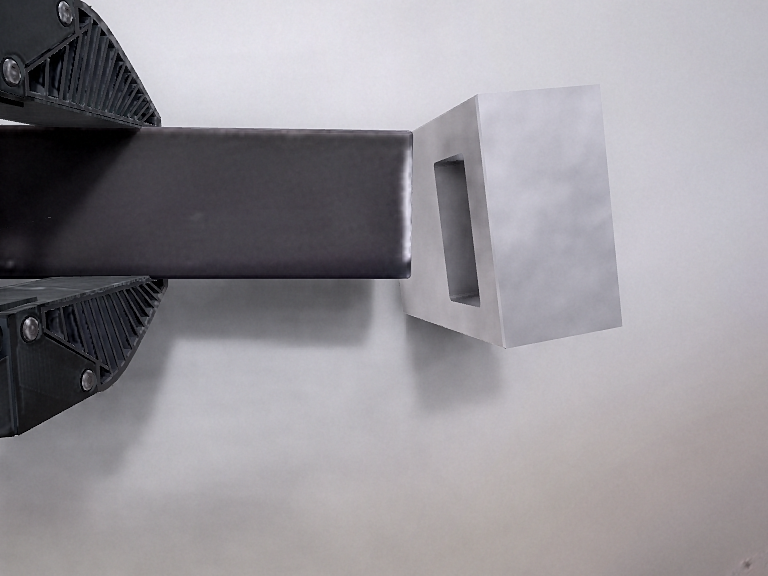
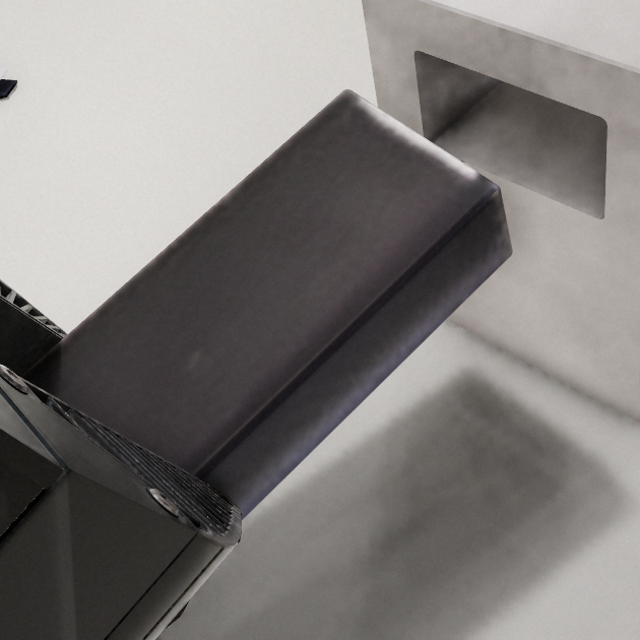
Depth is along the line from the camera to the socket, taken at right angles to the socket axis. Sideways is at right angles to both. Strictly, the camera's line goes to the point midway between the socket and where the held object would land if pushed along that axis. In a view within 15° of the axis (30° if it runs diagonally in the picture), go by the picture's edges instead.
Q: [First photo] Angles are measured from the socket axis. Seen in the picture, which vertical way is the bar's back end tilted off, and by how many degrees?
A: Up, 8°
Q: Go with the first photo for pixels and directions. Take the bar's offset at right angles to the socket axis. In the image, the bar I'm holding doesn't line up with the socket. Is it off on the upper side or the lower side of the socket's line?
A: upper
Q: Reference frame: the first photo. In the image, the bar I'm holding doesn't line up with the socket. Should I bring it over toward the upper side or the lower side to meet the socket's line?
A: lower
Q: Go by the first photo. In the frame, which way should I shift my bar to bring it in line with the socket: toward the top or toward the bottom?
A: bottom
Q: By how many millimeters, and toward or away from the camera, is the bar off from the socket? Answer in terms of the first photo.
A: 4 mm away from the camera.
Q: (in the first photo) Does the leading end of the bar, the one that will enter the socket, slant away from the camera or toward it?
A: toward
